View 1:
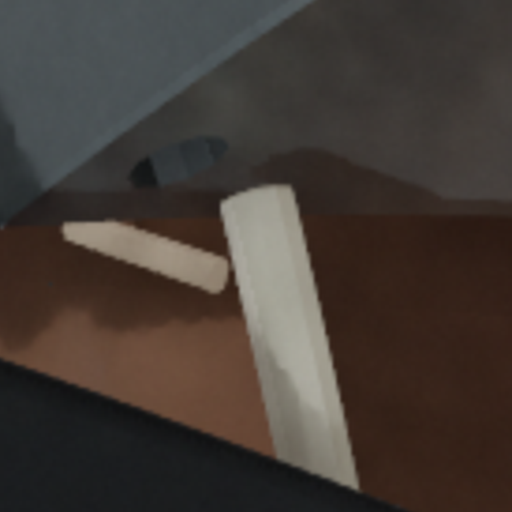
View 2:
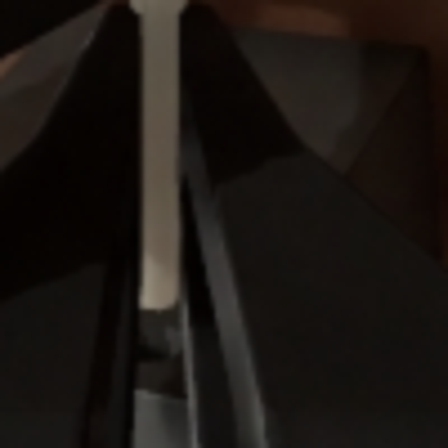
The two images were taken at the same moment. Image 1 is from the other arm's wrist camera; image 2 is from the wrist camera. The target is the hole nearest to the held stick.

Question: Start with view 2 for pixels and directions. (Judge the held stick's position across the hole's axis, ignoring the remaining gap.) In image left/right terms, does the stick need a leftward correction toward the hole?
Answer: Yes
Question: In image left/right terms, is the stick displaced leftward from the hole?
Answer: No
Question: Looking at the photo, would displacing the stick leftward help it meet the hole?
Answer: Yes
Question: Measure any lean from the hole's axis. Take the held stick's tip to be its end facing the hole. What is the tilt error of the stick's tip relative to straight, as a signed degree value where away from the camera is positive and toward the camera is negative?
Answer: +3°
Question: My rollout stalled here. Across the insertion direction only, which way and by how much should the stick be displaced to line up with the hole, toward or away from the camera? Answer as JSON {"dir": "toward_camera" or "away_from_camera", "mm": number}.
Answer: {"dir": "toward_camera", "mm": 4}
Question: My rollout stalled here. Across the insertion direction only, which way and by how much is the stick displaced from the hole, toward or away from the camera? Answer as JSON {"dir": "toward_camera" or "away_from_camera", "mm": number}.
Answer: {"dir": "away_from_camera", "mm": 4}
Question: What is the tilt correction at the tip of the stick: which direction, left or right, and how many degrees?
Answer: Right, 8°
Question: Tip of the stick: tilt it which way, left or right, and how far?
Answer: 8° to the right
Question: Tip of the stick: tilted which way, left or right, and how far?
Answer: 8° to the left
